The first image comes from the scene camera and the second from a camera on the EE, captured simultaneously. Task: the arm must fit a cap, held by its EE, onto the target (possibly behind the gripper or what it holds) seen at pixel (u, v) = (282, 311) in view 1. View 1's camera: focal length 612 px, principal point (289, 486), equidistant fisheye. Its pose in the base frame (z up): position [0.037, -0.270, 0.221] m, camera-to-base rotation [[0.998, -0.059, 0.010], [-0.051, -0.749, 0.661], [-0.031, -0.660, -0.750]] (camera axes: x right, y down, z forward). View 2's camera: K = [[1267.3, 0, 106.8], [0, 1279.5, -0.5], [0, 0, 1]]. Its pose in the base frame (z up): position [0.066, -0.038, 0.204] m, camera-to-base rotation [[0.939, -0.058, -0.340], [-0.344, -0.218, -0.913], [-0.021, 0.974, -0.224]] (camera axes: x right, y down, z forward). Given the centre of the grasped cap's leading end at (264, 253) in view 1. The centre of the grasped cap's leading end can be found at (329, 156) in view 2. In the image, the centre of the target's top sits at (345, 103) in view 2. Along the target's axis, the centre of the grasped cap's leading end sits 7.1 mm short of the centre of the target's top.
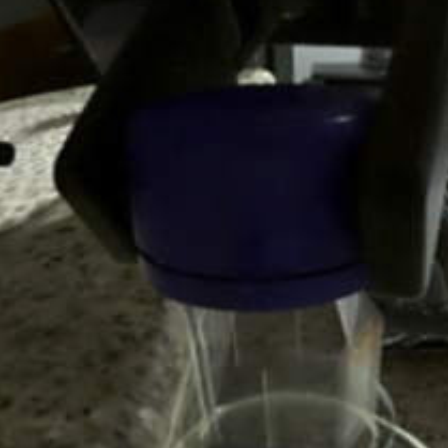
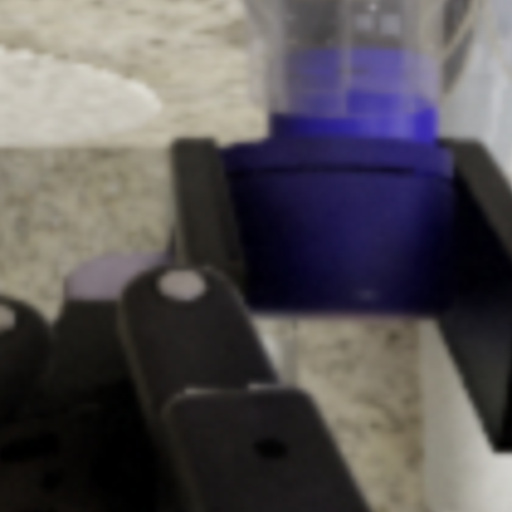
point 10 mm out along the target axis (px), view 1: (278, 241)
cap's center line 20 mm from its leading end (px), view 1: (258, 96)
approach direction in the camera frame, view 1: [0.03, 0.66, 0.75]
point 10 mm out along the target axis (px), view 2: (346, 181)
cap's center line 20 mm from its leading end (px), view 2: (332, 318)
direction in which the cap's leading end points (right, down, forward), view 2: [0.02, -0.96, 0.28]
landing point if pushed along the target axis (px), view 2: (327, 101)
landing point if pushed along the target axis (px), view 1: (267, 301)
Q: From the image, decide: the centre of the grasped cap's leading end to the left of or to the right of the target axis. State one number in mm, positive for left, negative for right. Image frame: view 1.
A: +2
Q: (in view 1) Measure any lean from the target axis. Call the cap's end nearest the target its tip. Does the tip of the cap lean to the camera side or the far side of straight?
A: It leans to the camera side, by 3°.
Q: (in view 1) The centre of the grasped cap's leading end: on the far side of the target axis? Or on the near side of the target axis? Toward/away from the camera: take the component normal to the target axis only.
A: far side
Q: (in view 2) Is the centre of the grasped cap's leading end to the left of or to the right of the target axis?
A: left
